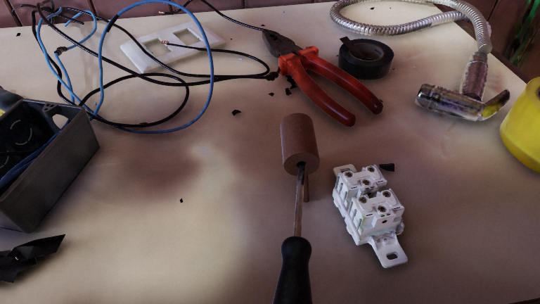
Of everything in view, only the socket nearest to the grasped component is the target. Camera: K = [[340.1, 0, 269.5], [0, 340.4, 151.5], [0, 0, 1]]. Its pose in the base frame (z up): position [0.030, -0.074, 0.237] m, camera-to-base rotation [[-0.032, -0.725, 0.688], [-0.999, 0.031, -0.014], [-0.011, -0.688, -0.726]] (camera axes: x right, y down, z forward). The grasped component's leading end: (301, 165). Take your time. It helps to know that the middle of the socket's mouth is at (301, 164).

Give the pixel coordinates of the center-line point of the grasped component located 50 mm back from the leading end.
(298, 223)

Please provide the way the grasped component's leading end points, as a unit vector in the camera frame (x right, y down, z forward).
[0.11, -0.69, 0.71]

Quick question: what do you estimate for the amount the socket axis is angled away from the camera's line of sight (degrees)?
49°

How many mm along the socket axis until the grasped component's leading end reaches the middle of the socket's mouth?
1 mm

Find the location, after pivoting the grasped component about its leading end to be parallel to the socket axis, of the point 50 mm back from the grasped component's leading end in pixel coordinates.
(309, 225)

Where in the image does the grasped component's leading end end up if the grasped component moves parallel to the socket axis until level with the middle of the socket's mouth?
(301, 164)

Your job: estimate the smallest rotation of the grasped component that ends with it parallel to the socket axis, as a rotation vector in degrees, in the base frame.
[0, -2, 8]

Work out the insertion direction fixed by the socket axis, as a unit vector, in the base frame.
[1.00, 0.00, 0.00]

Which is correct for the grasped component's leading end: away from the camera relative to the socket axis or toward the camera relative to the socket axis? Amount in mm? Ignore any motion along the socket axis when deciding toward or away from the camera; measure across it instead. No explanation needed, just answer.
0 mm

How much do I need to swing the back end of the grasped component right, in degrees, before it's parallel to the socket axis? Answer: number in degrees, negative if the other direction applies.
+8

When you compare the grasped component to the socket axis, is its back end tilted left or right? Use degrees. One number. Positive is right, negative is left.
-8

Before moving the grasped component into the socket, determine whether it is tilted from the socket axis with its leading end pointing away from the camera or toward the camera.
Away

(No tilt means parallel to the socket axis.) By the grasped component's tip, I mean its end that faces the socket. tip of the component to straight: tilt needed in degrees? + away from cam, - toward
-3°
